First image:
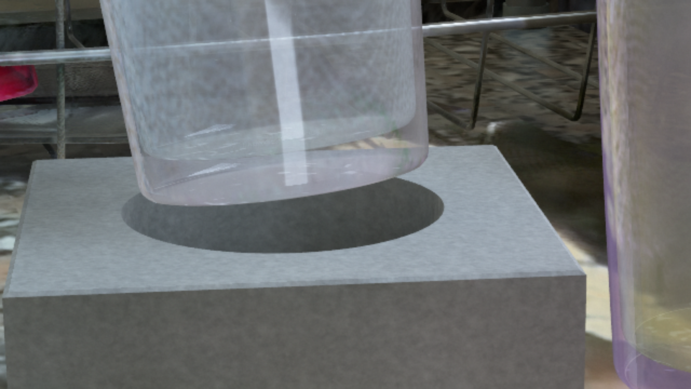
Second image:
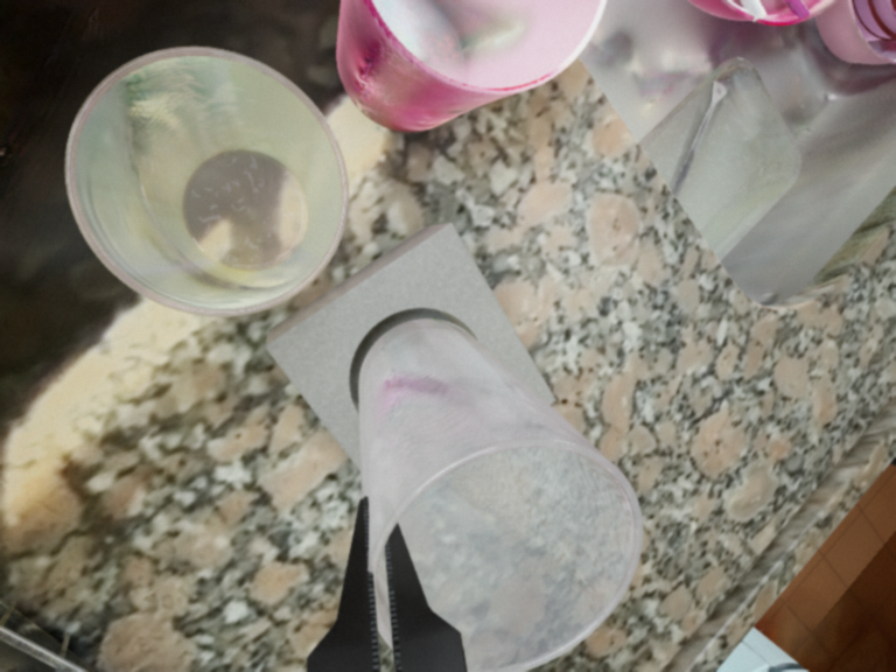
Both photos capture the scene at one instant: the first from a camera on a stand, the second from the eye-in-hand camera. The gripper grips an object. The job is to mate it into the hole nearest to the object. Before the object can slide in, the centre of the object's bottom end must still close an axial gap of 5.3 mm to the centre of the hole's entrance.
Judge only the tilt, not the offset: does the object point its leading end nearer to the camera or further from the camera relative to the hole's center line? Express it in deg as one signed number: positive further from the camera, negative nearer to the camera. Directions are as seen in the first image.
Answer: -7.0
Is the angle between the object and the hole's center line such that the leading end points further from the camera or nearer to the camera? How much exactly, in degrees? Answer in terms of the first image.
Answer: nearer, 7.0 degrees
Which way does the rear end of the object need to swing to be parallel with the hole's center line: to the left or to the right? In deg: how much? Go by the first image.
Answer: right, 6.3 degrees
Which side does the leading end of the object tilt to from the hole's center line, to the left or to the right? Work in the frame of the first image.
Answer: right
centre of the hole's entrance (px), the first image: x=283, y=206
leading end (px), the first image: x=285, y=180
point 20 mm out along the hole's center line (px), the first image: x=281, y=104
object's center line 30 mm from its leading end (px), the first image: x=265, y=22
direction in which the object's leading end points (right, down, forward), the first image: [0.12, 0.98, 0.14]
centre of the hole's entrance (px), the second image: x=420, y=377
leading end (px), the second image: x=423, y=378
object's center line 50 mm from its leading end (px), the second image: x=450, y=435
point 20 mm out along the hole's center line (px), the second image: x=431, y=389
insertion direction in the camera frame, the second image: [-0.28, -0.16, 0.95]
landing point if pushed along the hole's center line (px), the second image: x=420, y=375
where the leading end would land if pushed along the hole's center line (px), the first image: x=286, y=207
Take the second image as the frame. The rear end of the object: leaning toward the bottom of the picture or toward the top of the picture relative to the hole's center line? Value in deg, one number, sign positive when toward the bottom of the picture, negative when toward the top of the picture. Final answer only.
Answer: 8.9
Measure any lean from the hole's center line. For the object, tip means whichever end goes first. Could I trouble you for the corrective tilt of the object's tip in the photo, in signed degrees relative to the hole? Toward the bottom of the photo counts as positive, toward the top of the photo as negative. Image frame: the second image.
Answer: +8.9°
